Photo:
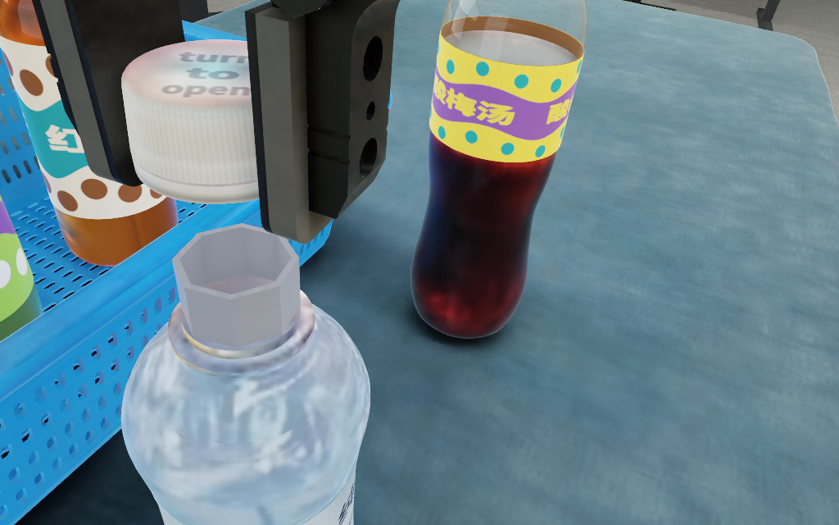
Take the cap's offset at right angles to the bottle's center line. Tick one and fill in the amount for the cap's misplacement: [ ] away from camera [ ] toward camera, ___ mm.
Toward camera, 2.7 mm

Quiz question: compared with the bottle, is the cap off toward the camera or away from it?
Toward it
